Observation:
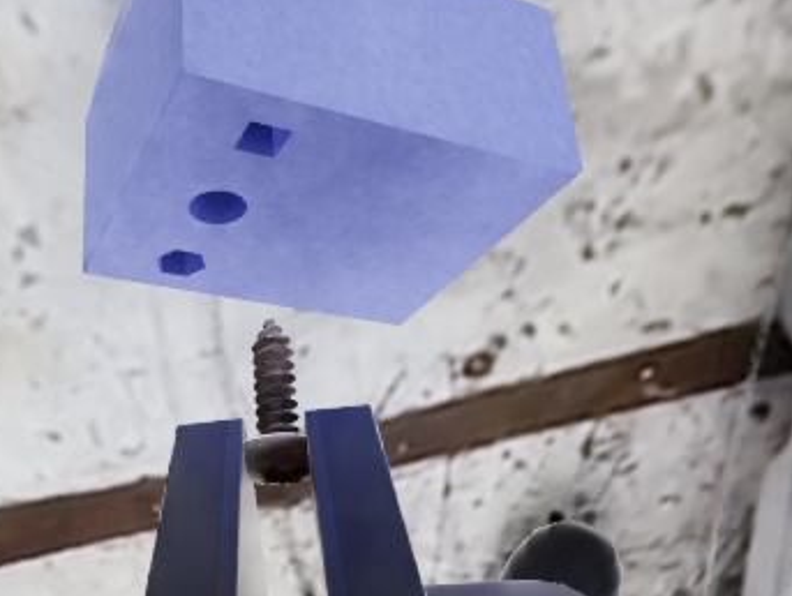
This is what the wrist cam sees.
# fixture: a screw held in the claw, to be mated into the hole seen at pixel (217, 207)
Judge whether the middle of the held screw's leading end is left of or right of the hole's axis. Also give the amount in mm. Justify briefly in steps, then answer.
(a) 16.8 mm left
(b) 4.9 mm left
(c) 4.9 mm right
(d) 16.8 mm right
Leading end at (269, 321), hole at (217, 207)
Gap along the axis ≈ 15.3 mm
Pushed straight in, it lands at (262, 195)
Its miss has a component of 45.0 px right
Scale that way ≈ 9.15 px/mm
Offset = 45.0 / 9.15 = 4.9 mm
Answer: c
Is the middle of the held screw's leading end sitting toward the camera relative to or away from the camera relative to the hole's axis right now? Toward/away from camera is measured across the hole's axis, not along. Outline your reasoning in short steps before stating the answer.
Leading end at (269, 321), hole at (217, 207)
Gap along the axis ≈ 15.3 mm
Pushed straight in, it lands at (262, 195)
Its miss has a component of 10.2 px toward the camera
Scale that way ≈ 5.28 px/mm
Offset = 10.2 / 5.28 = 1.9 mm
Answer: Toward
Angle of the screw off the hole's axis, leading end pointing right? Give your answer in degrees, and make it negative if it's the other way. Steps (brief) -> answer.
Leading end at (269, 321)
10 mm back along its center line: (275, 411)
If it were straight, that would be at (275, 411)
The difference has a component of 0.5 px right
At about 10.12 px/mm, that's 0.5 / 10.12 = 0.0 mm
Its back end leans asin(0.0 / 10) = 0° that way
Answer: 0
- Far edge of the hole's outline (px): (219, 224)
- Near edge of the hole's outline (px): (216, 190)
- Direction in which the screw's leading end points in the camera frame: [-0.06, -0.92, 0.38]
